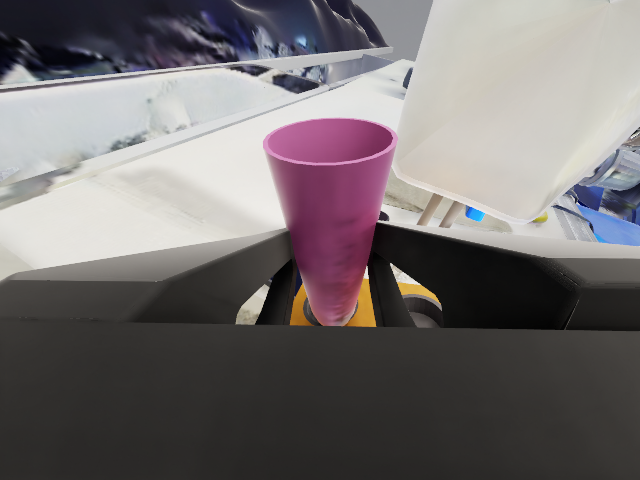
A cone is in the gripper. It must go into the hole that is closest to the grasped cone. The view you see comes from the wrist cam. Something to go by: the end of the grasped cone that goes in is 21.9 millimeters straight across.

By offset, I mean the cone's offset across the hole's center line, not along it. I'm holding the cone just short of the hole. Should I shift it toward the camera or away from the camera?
I should shift it away from the camera.
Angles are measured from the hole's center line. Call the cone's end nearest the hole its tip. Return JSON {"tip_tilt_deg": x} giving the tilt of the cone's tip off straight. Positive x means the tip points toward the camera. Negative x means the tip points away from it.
{"tip_tilt_deg": -6}
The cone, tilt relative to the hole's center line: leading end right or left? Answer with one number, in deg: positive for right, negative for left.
-7
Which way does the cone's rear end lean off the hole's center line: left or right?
right
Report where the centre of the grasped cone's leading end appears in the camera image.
(333, 312)
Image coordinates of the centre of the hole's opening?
(330, 304)
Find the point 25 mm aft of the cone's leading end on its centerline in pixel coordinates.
(332, 279)
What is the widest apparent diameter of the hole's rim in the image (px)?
48
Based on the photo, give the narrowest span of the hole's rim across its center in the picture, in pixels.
38
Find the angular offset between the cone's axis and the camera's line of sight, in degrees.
33
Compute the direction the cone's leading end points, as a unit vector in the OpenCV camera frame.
[0.04, 0.76, 0.65]
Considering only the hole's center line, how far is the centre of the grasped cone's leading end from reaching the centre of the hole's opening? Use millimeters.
3.9 mm
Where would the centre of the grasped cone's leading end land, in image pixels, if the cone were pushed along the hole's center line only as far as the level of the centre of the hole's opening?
(334, 317)
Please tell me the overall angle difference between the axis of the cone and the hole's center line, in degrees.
9
